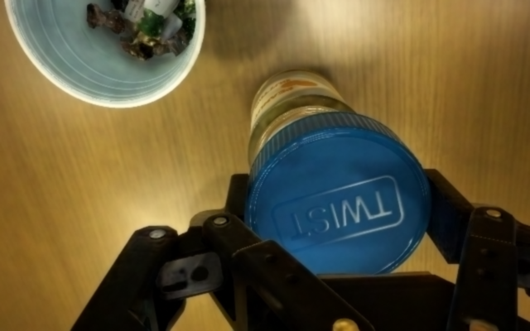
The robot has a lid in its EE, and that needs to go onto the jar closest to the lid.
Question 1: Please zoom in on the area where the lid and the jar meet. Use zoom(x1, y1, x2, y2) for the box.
zoom(200, 30, 490, 320)
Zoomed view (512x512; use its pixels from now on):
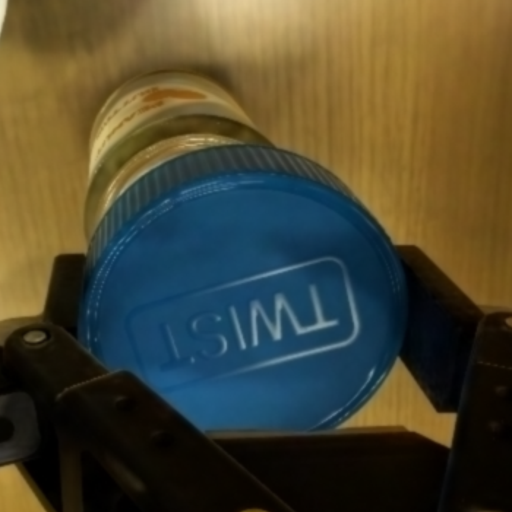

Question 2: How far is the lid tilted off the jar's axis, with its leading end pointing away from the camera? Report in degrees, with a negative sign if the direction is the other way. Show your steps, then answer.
If it were straight, the lid would be seen about 28° from end-on
It's seen about 28° from end-on
Its rear end leans 28 - 28 = 0°
Final answer: 0

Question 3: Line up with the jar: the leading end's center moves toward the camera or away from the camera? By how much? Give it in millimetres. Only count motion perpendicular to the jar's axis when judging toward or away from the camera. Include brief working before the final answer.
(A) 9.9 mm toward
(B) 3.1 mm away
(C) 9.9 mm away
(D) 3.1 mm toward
Leading end at [230, 288], jar at [200, 248]
Gap along the axis ≈ 48.9 mm
Pushed straight on, it lands at [204, 216]
Its miss has a component of 29.3 px toward the camera
Scale that way ≈ 2.95 px/mm
Offset = 29.3 / 2.95 = 9.9 mm
Final answer: C
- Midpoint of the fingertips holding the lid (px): [227, 271]
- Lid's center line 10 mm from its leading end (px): [236, 307]
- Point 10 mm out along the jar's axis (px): [204, 262]
